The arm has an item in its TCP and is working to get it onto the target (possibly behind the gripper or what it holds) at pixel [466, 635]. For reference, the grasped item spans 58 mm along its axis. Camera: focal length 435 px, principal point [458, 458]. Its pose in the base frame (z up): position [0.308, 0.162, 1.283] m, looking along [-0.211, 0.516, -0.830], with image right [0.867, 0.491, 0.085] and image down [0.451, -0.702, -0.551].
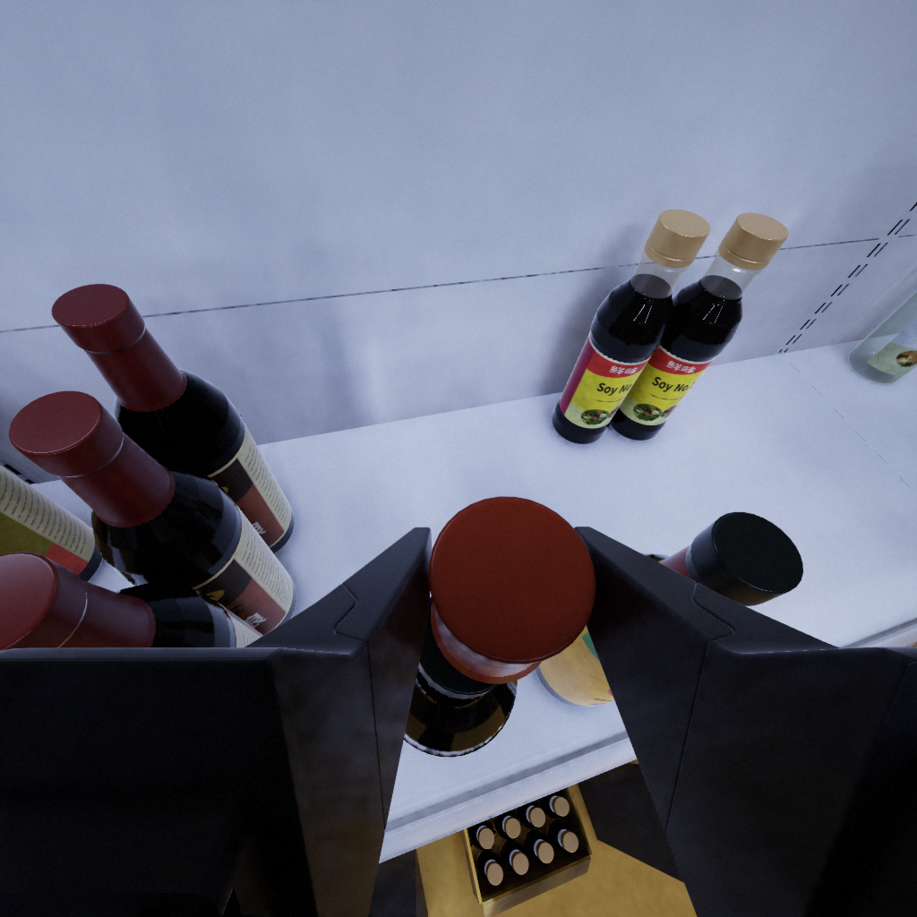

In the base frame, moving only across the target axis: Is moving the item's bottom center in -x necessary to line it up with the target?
yes
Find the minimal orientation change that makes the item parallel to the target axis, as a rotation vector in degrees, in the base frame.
[-7, 2, 0]
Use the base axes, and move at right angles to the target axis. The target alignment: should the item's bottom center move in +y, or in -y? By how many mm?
-y, 8.1 mm
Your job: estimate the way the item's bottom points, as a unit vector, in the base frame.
[0.03, 0.12, -0.99]
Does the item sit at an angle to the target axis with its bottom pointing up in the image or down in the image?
up
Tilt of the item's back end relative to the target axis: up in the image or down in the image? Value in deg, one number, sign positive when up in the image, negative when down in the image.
-5
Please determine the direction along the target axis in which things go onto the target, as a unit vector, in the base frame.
[0.00, 0.00, -1.00]
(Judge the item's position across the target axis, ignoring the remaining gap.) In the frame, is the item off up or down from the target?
up
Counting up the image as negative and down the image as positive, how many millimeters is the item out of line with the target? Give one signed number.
-5.0 mm
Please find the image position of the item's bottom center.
[492, 614]
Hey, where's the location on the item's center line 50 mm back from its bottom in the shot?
[508, 576]
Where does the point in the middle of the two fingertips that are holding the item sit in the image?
[492, 547]
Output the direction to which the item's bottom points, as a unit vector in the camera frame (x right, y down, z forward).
[0.00, 0.47, 0.88]
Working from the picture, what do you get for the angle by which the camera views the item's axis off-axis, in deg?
10 deg
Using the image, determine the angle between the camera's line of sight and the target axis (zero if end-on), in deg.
13 deg
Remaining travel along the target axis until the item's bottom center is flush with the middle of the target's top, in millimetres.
Hard to tell when looking along the axis: probably 3 to 19 mm. A look from the side would help.
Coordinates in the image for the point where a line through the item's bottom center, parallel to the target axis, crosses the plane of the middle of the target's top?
[489, 619]
